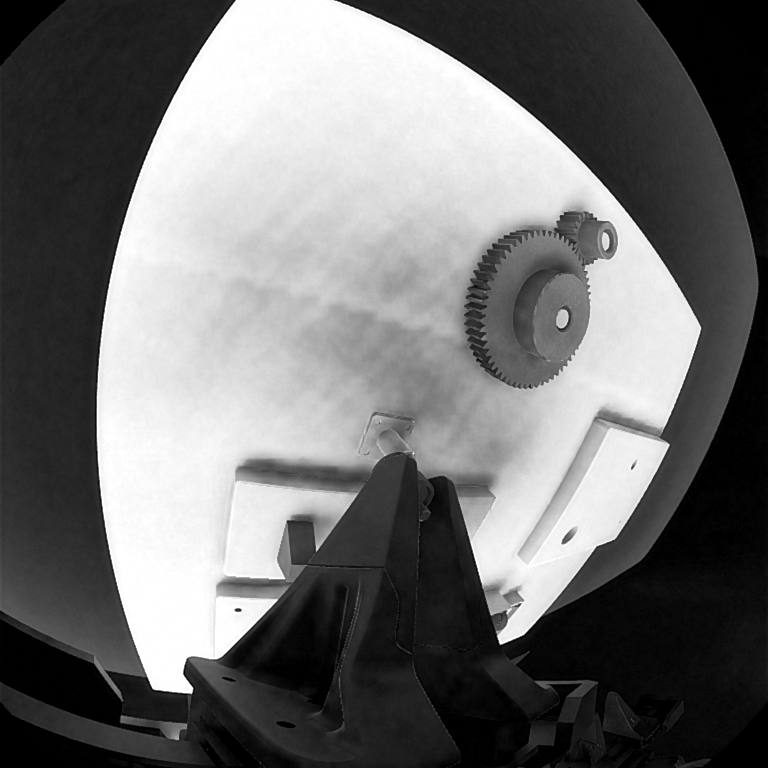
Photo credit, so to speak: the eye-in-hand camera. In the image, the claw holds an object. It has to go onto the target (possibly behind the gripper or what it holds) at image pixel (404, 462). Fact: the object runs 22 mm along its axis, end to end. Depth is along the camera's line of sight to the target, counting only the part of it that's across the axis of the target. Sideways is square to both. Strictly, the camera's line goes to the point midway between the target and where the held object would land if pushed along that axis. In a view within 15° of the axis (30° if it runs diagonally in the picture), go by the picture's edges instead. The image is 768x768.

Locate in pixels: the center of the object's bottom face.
(392, 471)
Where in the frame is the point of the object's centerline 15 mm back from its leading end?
(413, 500)
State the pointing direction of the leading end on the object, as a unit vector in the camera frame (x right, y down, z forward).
[-0.36, -0.35, 0.86]
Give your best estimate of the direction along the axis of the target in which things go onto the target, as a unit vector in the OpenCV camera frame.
[-0.36, -0.35, 0.86]
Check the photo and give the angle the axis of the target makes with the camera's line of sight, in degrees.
42.6
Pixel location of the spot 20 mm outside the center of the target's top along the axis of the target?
(433, 499)
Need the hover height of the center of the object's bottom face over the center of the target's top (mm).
3
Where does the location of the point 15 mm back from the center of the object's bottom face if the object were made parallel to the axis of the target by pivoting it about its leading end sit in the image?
(413, 500)
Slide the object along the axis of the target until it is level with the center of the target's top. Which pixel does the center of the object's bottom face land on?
(389, 465)
